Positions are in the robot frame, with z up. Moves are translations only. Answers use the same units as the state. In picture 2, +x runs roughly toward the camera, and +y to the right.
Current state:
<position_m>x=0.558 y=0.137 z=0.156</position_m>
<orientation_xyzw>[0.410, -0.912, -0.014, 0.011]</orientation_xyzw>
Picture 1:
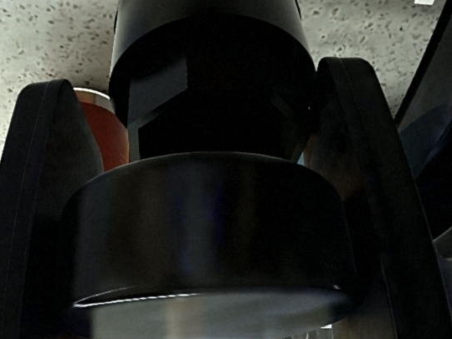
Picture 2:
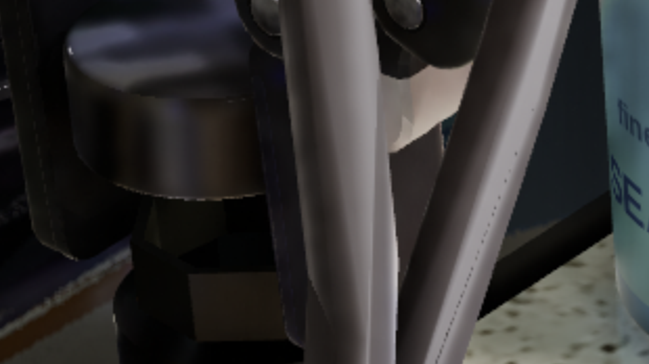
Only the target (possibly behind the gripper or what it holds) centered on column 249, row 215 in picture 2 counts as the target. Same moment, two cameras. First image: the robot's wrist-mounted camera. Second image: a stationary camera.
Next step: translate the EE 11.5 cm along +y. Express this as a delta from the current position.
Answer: x=0.000 y=0.115 z=0.000
